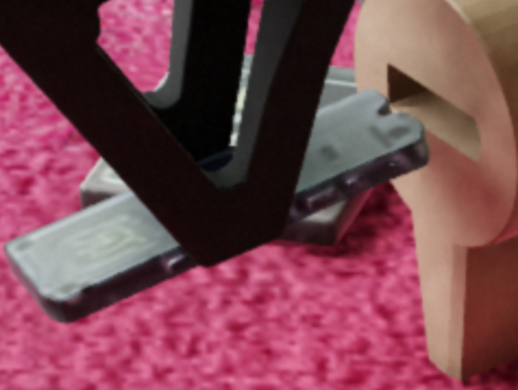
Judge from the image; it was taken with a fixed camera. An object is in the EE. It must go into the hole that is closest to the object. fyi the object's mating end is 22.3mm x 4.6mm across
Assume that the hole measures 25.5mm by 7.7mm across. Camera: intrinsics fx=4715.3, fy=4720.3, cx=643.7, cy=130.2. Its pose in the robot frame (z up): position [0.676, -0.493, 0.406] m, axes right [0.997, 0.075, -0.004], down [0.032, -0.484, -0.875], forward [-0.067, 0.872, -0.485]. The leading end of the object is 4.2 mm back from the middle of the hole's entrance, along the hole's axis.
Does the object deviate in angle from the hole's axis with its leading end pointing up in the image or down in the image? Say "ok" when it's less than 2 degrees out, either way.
up

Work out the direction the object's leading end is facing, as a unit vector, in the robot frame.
[0.84, 0.51, 0.20]

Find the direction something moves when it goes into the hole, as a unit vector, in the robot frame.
[0.74, 0.67, 0.00]

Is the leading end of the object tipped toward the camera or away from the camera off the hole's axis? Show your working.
If it were straight, the object would be seen about 60° from end-on
It's seen about 76° from end-on
Its back end leans 76 - 60 = 16° away from the camera, so its leading end points toward the camera
Final answer: toward

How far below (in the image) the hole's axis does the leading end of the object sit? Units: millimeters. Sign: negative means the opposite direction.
-0.3

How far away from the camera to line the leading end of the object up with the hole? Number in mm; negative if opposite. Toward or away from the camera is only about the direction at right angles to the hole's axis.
-0.3

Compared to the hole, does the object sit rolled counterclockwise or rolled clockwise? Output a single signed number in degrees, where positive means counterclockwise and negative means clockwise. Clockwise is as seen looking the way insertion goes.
3

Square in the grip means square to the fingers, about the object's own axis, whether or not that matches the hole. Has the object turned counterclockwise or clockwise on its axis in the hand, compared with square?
counterclockwise

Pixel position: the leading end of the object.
(410, 119)

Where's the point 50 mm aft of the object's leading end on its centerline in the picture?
(123, 246)

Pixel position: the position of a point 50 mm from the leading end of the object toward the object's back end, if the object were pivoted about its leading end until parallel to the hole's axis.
(142, 217)

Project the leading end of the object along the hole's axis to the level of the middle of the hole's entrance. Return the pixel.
(432, 111)
